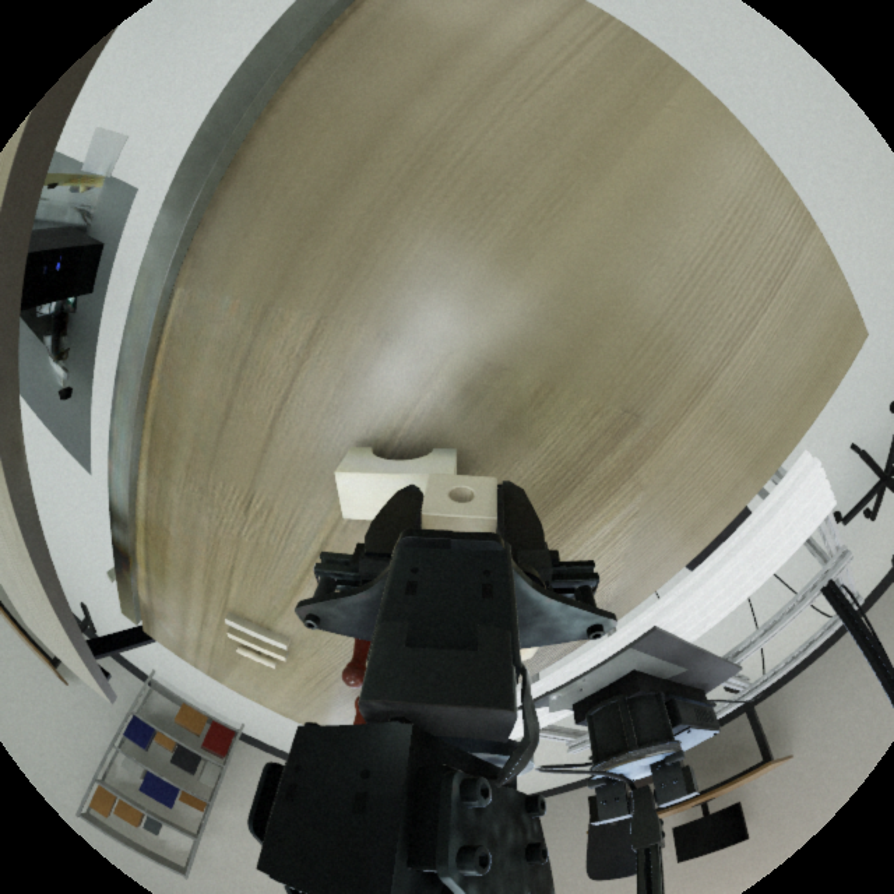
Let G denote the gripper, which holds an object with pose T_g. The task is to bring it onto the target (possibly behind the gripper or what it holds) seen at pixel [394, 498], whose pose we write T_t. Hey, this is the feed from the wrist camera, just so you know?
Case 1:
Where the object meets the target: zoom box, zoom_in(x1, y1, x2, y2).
zoom_in(220, 280, 690, 750)
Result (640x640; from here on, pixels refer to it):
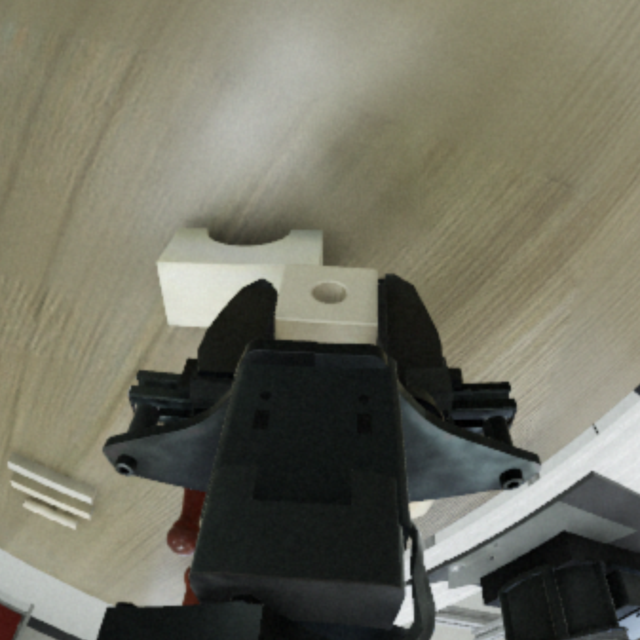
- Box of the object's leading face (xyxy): [283, 261, 378, 333]

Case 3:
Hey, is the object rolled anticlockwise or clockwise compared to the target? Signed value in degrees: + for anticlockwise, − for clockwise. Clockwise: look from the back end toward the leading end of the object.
-3
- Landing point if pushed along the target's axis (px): (329, 282)
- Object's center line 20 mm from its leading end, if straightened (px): (326, 336)
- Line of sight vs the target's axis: 36 degrees
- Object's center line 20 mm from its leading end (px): (326, 338)
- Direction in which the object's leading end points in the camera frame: [0.07, -0.48, 0.87]

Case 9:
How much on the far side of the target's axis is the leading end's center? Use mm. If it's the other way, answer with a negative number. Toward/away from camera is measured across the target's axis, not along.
-16

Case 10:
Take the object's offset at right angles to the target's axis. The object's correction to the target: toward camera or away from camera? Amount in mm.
Away from camera, 16 mm.
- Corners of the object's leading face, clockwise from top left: (284, 261), (378, 267), (369, 333), (283, 328)

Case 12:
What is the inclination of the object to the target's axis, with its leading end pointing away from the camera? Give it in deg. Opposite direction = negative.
-3
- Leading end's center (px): (328, 299)
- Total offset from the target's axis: 35 mm
